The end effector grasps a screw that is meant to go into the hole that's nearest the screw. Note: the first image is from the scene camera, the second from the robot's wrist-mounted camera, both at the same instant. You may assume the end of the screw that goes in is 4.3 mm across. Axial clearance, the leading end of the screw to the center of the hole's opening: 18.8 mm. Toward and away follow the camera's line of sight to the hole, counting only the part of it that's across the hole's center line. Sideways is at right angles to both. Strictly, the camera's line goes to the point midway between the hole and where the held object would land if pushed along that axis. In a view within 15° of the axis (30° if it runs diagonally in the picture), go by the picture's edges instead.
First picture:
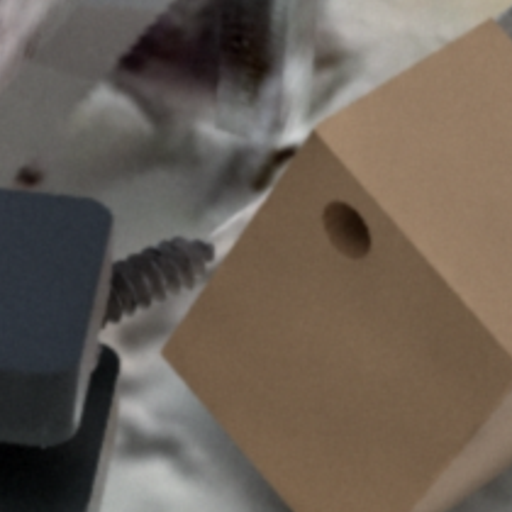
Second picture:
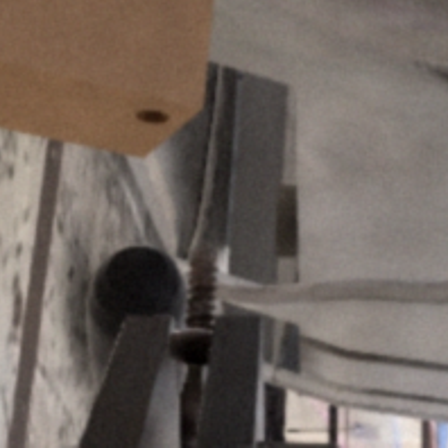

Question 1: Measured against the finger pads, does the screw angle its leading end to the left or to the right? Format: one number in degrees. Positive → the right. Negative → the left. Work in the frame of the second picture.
1
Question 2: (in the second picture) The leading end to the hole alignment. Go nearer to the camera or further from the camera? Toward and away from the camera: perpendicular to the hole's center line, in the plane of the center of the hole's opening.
Nearer
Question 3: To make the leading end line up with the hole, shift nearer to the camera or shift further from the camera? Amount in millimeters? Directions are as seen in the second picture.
1.3 mm nearer
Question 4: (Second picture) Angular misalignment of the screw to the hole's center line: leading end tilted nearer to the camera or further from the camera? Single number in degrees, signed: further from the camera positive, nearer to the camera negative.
8
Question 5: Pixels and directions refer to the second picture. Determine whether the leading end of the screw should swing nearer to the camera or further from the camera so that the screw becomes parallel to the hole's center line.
Nearer
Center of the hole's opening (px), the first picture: (346, 230)
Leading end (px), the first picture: (211, 249)
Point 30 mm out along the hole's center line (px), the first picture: (83, 398)
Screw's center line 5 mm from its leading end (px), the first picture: (159, 273)
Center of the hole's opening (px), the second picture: (152, 116)
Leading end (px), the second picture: (205, 245)
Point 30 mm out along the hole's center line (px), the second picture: (128, 315)
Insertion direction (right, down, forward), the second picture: [0.04, -0.87, 0.48]
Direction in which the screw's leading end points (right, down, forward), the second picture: [0.02, -0.80, 0.60]
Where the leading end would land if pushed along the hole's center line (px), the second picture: (215, 125)
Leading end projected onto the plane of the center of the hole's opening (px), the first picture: (375, 147)
